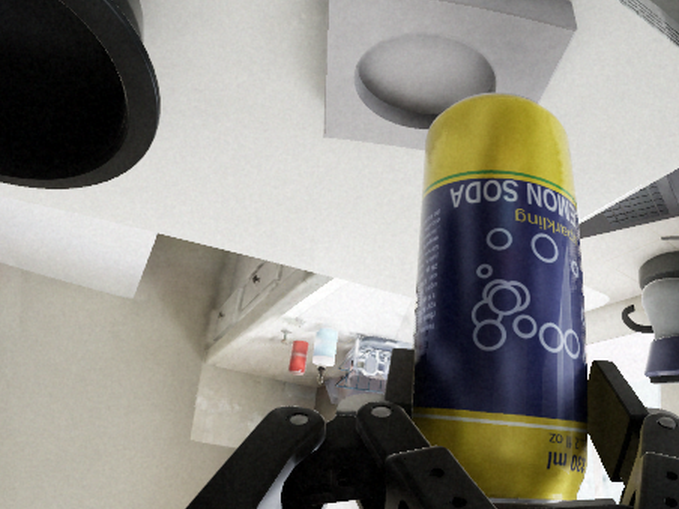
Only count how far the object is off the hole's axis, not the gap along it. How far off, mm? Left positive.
-31.2 mm
